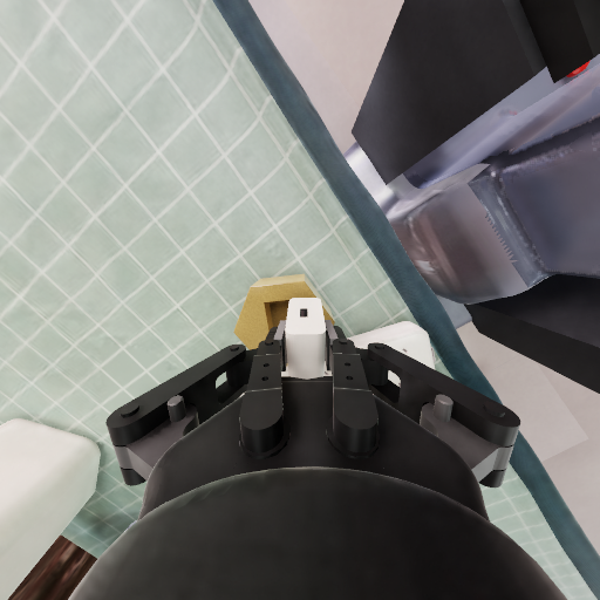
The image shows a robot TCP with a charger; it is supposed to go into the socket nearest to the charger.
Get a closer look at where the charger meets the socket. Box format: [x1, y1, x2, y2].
[230, 230, 390, 390]
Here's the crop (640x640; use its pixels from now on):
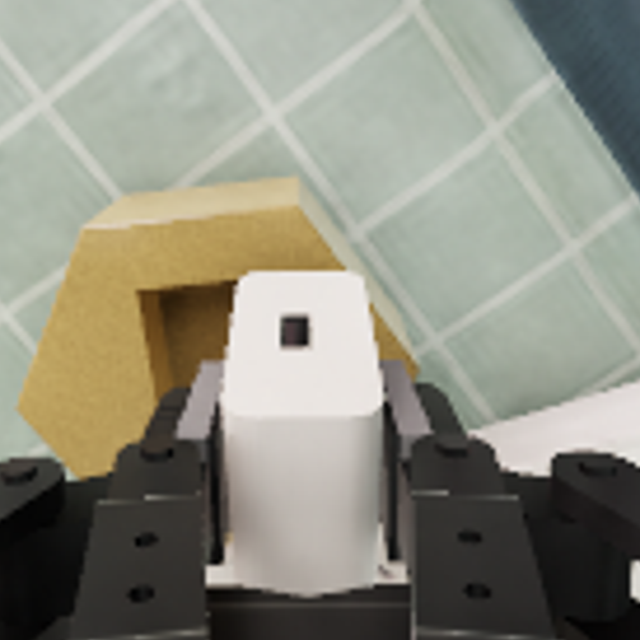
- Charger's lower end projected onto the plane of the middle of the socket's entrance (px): [301, 359]
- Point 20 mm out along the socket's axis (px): [204, 429]
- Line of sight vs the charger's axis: 33°
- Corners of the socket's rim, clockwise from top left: [136, 290], [261, 277], [287, 483], [171, 494]
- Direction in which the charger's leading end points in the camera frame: [0.02, -0.45, 0.89]
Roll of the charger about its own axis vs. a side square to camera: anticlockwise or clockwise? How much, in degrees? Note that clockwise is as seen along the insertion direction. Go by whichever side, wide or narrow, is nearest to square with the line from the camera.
0°
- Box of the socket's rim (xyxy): [136, 277, 287, 494]
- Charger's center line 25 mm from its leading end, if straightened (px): [301, 420]
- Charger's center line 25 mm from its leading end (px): [302, 441]
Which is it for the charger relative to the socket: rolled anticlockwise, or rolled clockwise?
Clockwise
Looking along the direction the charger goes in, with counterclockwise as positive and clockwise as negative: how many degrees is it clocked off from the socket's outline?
-5°
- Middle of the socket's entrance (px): [214, 390]
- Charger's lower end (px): [301, 370]
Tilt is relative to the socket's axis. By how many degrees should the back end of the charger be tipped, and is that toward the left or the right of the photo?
2°, toward the left.
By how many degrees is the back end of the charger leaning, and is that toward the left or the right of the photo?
2°, toward the right.
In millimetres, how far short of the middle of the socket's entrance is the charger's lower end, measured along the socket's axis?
Unclear from this far: about 0 to 11 mm. A closer look would settle it.
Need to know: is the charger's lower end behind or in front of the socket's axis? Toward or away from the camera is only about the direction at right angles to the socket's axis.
In front
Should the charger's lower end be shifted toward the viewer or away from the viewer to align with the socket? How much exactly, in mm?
10.5 mm away
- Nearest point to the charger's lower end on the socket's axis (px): [211, 402]
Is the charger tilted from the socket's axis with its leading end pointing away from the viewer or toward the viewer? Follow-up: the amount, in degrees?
11° toward
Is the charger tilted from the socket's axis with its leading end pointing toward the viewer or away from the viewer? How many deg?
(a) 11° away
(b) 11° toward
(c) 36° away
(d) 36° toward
b
